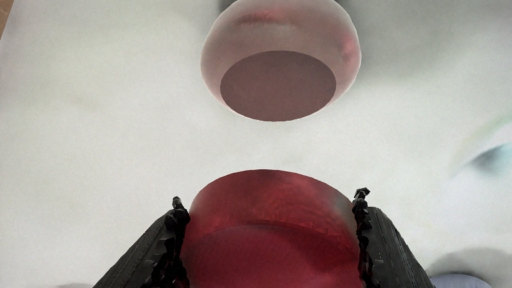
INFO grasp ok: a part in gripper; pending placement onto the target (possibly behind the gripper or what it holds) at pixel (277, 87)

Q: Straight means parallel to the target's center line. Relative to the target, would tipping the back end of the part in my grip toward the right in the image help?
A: Yes
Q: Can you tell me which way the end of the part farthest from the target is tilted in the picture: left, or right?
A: Left
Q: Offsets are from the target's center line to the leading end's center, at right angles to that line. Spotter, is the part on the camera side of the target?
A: No
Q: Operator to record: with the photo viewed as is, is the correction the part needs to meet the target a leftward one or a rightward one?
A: Leftward
